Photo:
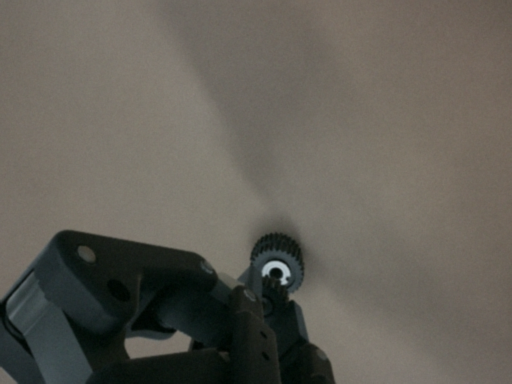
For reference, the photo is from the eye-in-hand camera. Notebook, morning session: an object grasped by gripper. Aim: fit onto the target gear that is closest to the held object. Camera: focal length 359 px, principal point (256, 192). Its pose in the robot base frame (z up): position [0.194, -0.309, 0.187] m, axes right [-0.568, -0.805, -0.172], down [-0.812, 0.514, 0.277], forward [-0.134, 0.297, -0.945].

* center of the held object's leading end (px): (265, 294)
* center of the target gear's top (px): (276, 273)
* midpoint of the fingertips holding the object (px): (263, 300)
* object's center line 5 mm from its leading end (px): (264, 300)
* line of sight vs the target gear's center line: 30°
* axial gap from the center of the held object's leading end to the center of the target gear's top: 40.3 mm
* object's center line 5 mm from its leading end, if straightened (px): (264, 300)
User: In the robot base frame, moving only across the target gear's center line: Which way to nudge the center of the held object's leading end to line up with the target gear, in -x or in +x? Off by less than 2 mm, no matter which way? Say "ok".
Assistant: -x
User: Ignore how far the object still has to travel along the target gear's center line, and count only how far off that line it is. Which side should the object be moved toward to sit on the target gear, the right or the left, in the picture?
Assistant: right
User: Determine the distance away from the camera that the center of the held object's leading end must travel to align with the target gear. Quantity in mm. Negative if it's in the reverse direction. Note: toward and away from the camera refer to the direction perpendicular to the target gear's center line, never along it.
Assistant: 10.7
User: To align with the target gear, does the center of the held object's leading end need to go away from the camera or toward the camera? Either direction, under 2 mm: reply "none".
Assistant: away
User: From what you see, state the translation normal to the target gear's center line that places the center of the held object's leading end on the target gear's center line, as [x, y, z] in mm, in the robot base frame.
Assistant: [-9.2, 6.1, 0.0]
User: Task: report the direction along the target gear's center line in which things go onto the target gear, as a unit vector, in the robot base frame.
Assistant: [0.00, 0.00, -1.00]
